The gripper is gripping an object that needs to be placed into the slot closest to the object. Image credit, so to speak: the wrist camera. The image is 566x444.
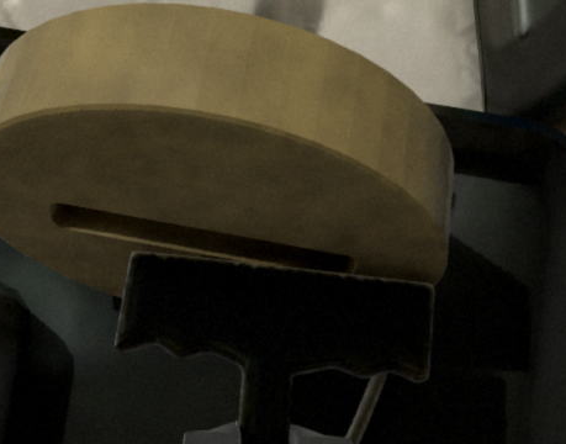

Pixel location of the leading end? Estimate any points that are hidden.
(283, 269)
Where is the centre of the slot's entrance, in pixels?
(203, 242)
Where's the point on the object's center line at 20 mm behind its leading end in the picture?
(276, 341)
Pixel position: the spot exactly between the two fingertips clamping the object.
(261, 428)
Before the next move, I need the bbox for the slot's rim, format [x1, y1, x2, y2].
[46, 200, 361, 280]
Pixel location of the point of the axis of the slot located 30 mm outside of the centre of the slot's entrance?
(182, 346)
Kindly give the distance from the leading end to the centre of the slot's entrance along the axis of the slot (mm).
3.8
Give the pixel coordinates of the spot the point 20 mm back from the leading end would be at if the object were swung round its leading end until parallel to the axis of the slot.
(272, 338)
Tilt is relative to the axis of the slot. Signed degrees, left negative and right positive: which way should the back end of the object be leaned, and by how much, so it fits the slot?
-4°
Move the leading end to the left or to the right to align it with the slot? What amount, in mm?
22.8 mm left
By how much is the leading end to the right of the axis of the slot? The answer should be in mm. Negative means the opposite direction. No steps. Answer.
22.8
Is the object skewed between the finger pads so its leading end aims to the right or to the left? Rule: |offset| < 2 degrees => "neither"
Right
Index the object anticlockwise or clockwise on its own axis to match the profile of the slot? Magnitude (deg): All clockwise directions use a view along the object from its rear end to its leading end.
1 degree clockwise
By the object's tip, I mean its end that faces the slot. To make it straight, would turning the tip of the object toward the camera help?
No
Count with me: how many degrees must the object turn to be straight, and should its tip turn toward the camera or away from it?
8 degrees, away from the camera.
